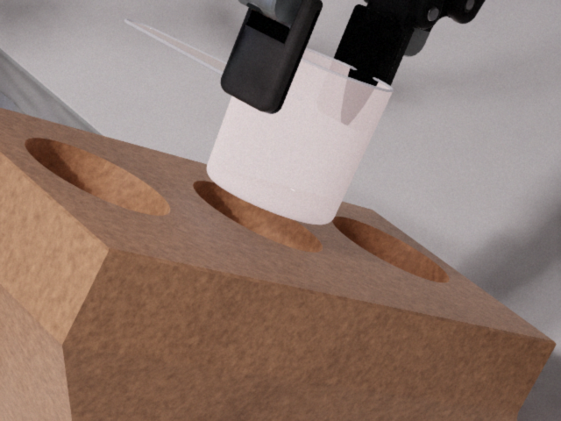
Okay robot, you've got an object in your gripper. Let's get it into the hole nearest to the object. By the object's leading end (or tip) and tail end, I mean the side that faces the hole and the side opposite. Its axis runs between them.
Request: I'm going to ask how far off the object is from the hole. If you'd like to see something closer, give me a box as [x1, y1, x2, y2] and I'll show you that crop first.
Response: [120, 10, 420, 310]
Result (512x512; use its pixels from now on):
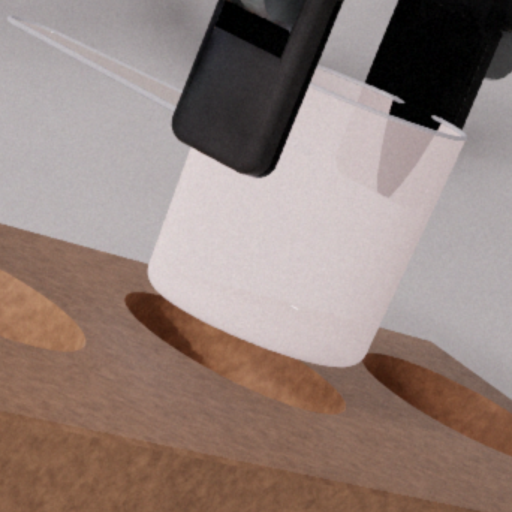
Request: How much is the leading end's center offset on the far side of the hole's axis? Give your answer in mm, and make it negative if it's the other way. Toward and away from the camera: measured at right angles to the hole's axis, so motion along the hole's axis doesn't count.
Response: 0.3
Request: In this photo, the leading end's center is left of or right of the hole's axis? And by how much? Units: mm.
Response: 0.2 mm right
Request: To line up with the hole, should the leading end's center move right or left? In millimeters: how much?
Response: 0.2 mm left
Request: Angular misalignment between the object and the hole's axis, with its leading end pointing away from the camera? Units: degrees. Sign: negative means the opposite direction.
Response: -2
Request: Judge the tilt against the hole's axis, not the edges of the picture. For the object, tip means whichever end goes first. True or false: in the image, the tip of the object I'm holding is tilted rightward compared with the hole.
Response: True
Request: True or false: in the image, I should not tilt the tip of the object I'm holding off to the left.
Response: False
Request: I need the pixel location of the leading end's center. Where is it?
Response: (251, 324)
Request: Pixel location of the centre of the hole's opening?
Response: (235, 352)
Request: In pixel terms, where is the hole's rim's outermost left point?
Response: (125, 295)
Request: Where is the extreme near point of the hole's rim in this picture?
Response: (223, 376)
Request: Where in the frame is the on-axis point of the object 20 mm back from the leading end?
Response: (291, 226)
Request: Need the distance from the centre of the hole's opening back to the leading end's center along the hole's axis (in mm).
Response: 6.1
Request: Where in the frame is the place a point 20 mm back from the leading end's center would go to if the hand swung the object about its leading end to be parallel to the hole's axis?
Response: (299, 230)
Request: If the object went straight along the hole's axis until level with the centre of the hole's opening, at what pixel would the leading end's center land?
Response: (236, 352)
